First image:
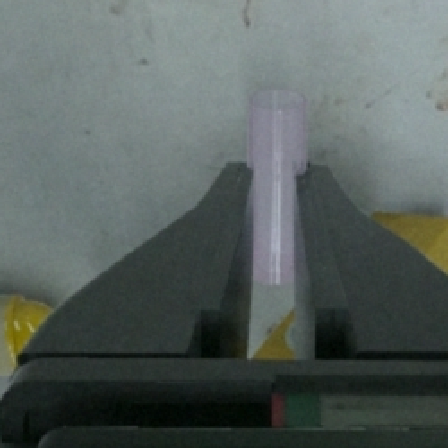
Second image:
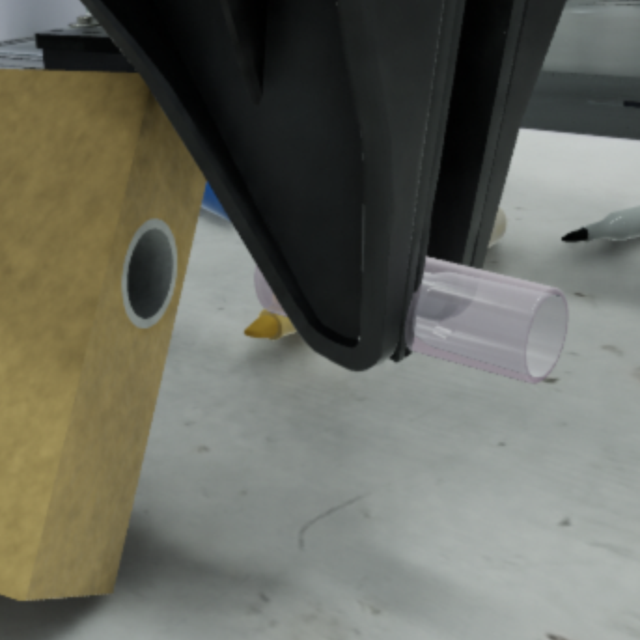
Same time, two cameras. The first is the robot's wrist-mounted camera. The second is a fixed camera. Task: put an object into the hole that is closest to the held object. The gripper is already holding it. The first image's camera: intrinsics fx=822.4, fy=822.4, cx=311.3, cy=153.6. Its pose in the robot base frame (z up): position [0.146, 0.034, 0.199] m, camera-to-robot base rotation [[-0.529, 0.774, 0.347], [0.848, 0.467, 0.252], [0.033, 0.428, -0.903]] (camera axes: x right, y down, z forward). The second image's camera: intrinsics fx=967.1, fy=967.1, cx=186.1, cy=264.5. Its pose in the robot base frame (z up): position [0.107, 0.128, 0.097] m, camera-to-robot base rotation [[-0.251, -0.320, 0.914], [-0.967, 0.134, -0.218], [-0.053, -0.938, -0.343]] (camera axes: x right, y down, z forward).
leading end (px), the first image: (275, 268)
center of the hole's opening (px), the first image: (319, 328)
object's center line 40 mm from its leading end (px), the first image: (278, 98)
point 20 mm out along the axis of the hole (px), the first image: (295, 258)
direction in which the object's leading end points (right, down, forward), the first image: [-0.03, 0.90, 0.44]
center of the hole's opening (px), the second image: (150, 273)
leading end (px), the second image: (283, 269)
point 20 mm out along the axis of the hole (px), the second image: (273, 290)
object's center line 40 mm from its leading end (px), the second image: (546, 336)
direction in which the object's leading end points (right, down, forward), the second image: [-0.70, -0.20, 0.68]
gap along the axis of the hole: 20 mm
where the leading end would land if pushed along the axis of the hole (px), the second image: (165, 253)
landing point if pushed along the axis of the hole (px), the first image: (300, 338)
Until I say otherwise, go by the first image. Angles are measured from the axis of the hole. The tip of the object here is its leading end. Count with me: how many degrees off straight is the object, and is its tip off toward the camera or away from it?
4 degrees, away from the camera.
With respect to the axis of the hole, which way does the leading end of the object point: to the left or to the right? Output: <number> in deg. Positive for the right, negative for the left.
-17
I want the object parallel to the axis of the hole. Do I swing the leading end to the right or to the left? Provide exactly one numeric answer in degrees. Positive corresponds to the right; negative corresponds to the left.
17
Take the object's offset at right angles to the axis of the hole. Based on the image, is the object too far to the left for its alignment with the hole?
Yes
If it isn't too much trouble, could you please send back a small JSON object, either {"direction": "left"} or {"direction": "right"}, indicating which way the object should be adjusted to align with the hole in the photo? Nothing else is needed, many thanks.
{"direction": "right"}
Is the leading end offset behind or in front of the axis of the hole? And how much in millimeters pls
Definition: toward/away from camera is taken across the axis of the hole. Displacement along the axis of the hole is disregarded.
in front, 1 mm
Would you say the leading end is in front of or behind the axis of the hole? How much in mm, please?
in front, 1 mm
